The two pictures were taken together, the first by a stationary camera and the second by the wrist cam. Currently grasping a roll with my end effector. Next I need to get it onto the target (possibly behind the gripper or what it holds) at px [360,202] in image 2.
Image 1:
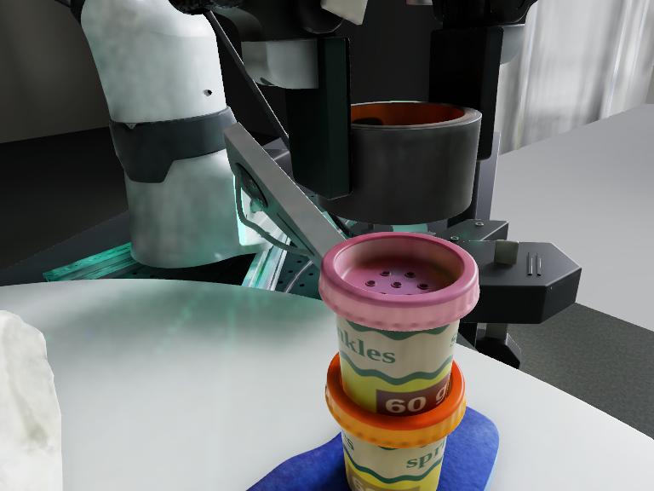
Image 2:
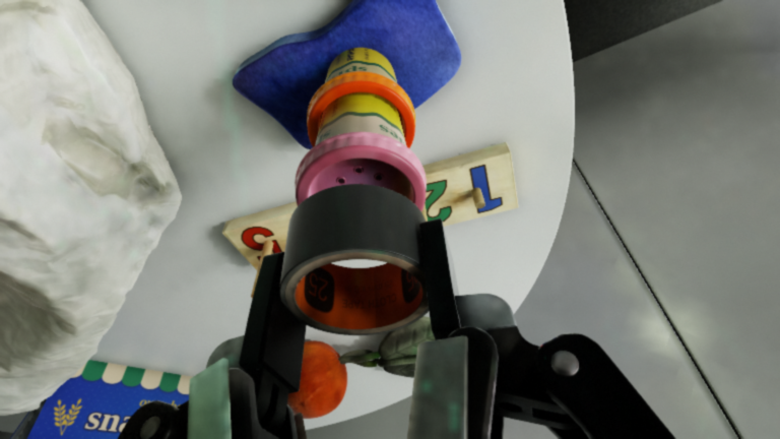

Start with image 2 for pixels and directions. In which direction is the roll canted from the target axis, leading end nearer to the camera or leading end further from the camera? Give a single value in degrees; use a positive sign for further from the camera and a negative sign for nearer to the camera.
-1

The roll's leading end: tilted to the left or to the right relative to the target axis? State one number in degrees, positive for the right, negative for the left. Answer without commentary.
-1

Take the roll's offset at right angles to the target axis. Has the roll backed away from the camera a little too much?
No

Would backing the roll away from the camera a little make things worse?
No
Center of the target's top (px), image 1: (396, 260)
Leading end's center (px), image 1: (392, 197)
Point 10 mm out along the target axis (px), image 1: (396, 231)
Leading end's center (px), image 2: (359, 234)
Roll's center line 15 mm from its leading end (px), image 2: (359, 269)
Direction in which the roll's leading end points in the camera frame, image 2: [-0.05, -0.72, 0.69]
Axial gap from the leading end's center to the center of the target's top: 20.1 mm
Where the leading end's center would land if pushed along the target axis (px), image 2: (359, 195)
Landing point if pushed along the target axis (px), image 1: (391, 255)
